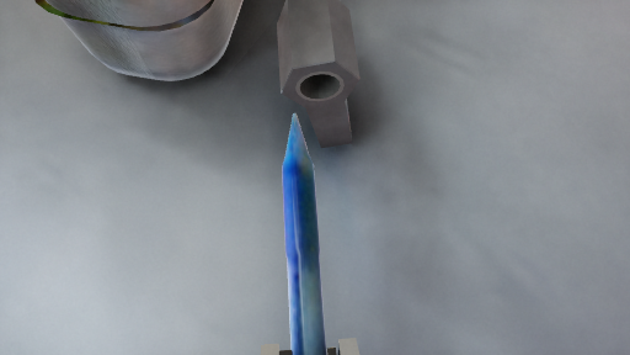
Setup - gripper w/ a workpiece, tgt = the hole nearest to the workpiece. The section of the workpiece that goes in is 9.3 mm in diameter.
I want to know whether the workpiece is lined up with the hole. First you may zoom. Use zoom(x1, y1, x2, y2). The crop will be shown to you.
zoom(210, 20, 390, 200)
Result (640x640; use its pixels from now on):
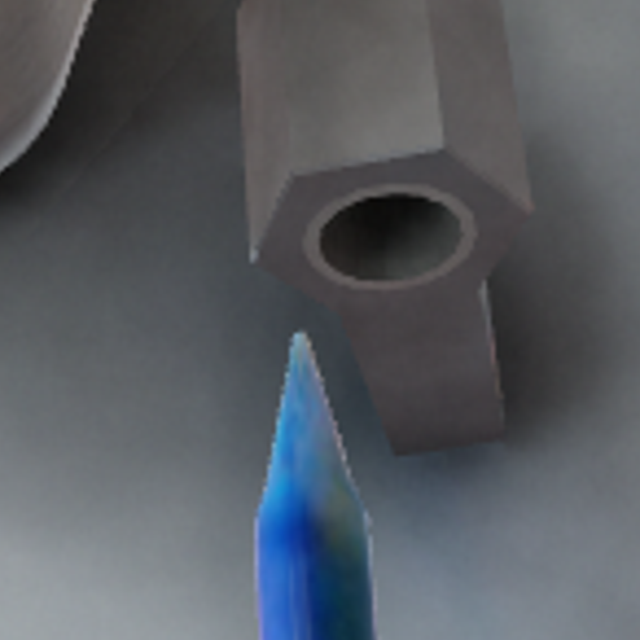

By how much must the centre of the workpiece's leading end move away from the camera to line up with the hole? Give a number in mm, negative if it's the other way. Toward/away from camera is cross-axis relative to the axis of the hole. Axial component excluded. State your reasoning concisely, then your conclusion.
Leading end at (300, 335), hole at (390, 239)
Gap along the axis ≈ 14.5 mm
Pushed straight in, it lands at (290, 202)
Its miss has a component of 46.0 px nearer to the camera
Scale that way ≈ 6.59 px/mm
Offset = 46.0 / 6.59 = 7.0 mm
Answer: 7.0

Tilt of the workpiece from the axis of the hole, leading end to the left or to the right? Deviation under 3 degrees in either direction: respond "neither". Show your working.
Leading end at (300, 335)
20 mm back along its center line: (314, 541)
If it were straight, that would be at (315, 540)
The difference has a component of 1.0 px to the left
At about 12.14 px/mm, that's 1.0 / 12.14 = 0.1 mm
Its rear end leans asin(0.1 / 20) = 0° that way
Answer: neither
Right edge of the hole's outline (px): (462, 233)
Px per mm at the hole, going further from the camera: 6.3
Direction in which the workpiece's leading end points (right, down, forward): [-0.08, -0.91, 0.41]
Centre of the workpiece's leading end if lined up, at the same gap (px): (403, 368)
